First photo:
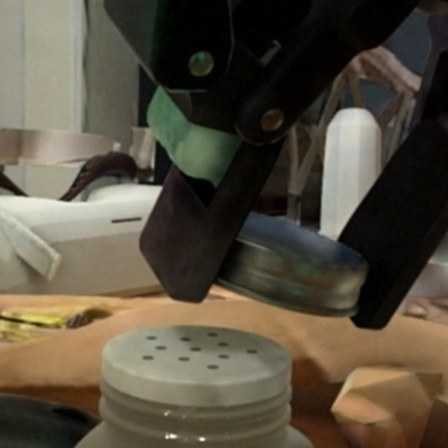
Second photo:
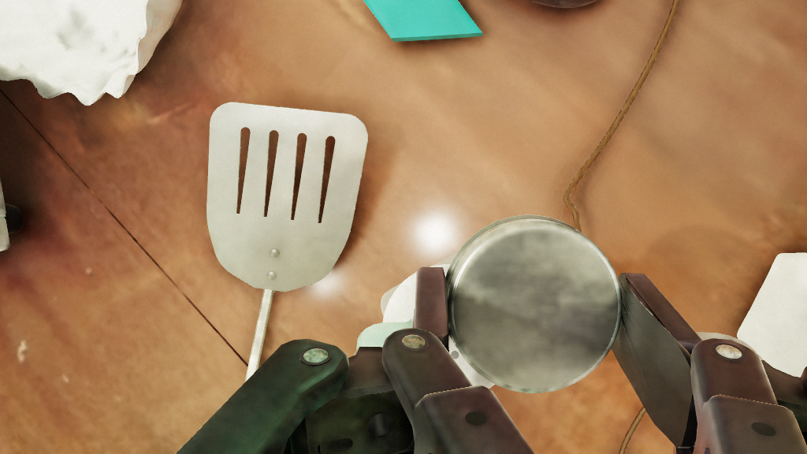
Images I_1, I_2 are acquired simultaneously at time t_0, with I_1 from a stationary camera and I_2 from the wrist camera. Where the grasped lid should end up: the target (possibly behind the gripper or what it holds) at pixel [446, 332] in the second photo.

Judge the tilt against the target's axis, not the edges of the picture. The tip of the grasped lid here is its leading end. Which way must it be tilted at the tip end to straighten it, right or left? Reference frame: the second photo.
right

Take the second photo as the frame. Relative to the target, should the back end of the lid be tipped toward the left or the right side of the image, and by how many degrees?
Toward the left side, 12 degrees

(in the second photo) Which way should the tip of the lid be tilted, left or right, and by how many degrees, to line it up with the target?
Right, 12 degrees

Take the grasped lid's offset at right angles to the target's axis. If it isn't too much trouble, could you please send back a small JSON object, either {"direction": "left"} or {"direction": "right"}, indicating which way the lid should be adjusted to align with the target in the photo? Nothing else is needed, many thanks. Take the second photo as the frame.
{"direction": "left"}

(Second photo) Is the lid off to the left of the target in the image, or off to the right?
It's off to the right.

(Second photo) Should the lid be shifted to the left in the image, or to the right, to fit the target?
It should be shifted to the left.

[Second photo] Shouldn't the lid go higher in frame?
No

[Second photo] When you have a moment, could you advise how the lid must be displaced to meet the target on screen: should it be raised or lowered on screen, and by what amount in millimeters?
Lowered, 10 mm

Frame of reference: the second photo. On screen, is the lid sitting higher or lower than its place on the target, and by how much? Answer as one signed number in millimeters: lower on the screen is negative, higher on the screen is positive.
+10 mm

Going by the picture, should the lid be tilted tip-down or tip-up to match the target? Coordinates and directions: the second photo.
tip-down

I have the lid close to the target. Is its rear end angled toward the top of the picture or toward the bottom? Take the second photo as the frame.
Bottom
